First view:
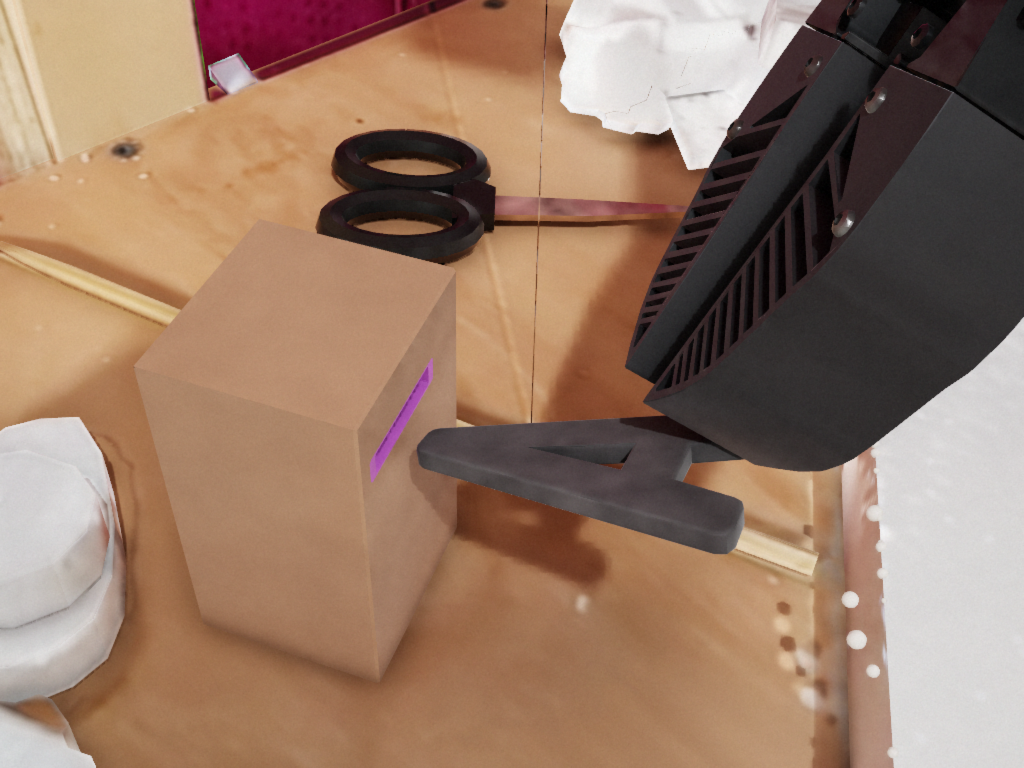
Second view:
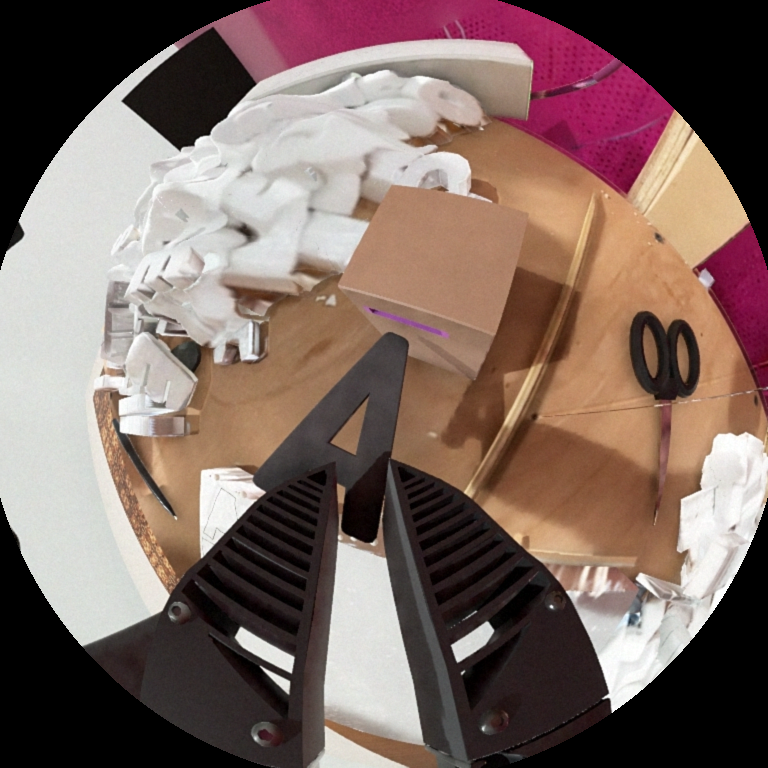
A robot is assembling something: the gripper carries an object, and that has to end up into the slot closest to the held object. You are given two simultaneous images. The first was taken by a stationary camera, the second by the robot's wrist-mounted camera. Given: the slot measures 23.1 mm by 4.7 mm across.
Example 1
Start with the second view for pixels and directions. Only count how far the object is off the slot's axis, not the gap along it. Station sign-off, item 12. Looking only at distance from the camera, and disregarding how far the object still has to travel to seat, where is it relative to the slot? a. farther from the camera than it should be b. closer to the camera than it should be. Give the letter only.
a

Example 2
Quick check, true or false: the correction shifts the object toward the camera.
True

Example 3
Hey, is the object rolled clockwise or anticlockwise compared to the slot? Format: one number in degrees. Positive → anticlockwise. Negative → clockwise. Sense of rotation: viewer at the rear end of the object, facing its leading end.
-15

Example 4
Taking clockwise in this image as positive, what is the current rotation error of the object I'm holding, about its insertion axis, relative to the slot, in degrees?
+15°

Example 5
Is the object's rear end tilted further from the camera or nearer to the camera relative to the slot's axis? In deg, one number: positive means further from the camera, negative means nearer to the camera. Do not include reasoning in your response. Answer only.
-14

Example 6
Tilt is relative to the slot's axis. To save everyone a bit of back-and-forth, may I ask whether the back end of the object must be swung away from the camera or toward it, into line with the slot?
Away
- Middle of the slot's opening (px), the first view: (403, 418)
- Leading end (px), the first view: (423, 447)
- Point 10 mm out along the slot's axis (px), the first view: (456, 433)
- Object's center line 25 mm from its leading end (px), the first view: (557, 459)
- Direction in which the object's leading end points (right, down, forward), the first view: [-0.92, -0.06, 0.38]
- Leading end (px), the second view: (398, 337)
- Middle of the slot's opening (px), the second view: (404, 321)
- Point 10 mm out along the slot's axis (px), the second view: (391, 352)
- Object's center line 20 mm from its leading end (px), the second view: (369, 394)
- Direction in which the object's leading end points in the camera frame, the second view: [0.43, -0.87, 0.26]
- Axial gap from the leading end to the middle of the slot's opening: 4 mm
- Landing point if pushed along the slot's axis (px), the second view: (403, 324)
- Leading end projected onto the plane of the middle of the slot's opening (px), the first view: (400, 440)

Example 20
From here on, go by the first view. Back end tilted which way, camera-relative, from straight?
Toward the camera.

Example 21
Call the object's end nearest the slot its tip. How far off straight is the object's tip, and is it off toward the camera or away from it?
11°, away from the camera
